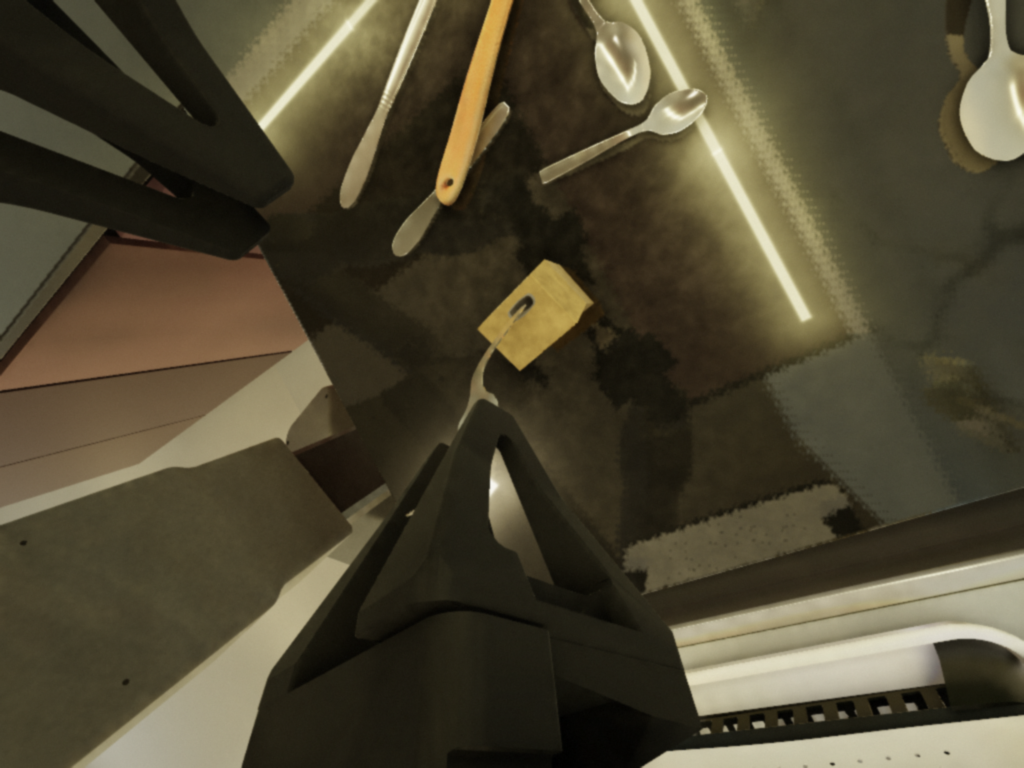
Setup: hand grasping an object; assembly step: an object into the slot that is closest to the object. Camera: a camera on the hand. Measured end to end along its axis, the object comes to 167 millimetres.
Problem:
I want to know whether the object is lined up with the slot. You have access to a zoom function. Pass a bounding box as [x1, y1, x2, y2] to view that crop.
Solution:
[460, 250, 560, 350]
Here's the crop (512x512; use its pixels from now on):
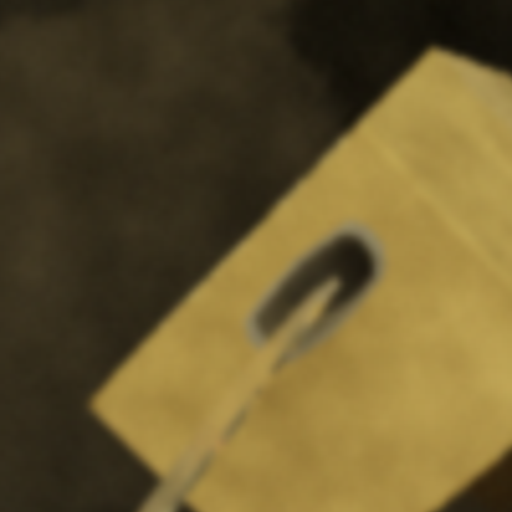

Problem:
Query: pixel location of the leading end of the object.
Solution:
(312, 300)

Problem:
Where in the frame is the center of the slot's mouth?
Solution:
(316, 294)

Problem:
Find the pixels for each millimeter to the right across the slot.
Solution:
8.0

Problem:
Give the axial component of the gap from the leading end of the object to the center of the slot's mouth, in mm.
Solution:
1.2 mm

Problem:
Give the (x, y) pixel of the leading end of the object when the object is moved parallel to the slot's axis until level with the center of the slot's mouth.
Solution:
(315, 296)

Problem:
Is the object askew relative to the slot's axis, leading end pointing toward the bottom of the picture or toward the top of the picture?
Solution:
Down

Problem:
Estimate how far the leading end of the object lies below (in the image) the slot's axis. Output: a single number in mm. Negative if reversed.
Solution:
0.3

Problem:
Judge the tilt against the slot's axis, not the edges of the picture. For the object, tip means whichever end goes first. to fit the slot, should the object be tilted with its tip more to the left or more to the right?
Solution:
right
